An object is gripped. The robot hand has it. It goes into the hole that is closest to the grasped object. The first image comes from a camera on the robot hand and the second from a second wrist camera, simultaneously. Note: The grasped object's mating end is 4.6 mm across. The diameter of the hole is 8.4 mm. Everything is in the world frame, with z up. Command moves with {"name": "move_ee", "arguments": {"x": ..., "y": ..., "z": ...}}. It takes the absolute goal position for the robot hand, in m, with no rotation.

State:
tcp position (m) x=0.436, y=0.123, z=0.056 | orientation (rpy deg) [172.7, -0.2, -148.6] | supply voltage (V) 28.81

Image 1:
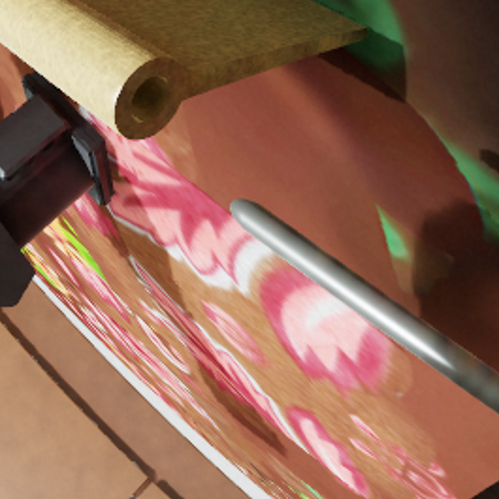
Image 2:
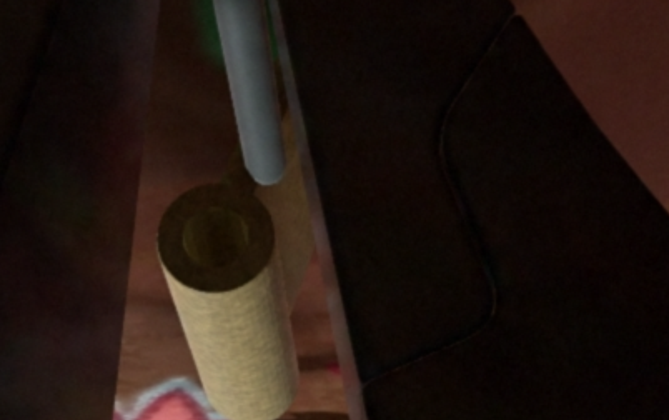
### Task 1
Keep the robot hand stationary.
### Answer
{"name": "move_ee", "arguments": {"x": 0.436, "y": 0.123, "z": 0.056}}
